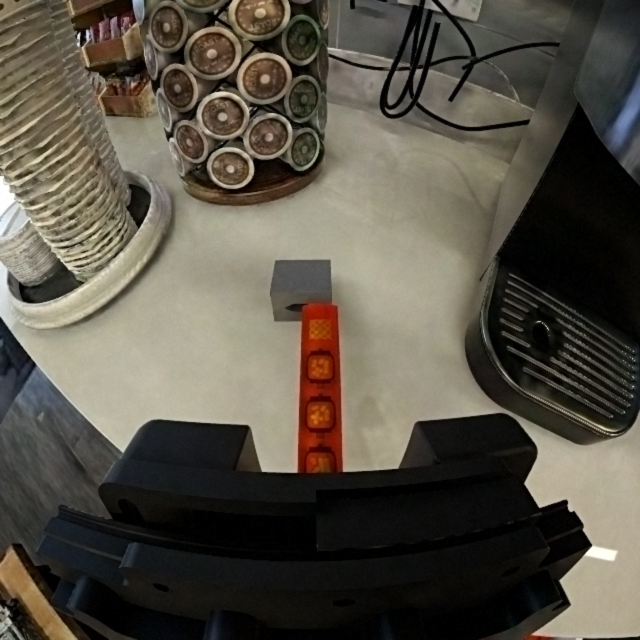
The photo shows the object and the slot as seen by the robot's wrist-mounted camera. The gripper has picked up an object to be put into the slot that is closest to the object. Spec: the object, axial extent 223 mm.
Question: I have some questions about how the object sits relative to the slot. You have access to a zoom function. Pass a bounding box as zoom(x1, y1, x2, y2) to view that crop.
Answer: zoom(220, 270, 420, 470)
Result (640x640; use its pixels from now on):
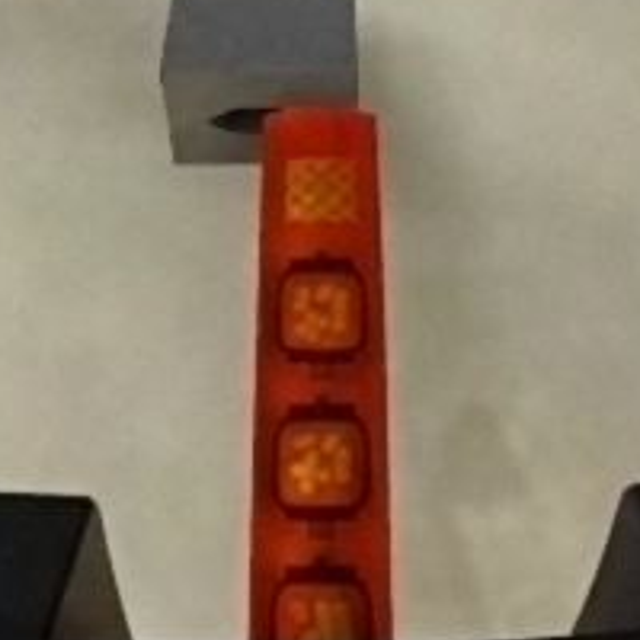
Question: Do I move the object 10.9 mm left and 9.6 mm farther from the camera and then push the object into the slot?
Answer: No. Tilt the object's rear end 10.4 degrees closer to the camera, pivoting on its leading end. Then make that move, and slide it straight in.
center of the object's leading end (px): (319, 113)
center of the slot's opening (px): (265, 120)
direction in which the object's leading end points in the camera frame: [0.00, -0.84, 0.54]
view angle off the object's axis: 54.7 degrees
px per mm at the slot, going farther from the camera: 3.4
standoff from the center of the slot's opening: 7.3 mm
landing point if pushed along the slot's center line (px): (319, 88)
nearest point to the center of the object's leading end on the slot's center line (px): (264, 146)
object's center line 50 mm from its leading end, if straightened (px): (319, 325)
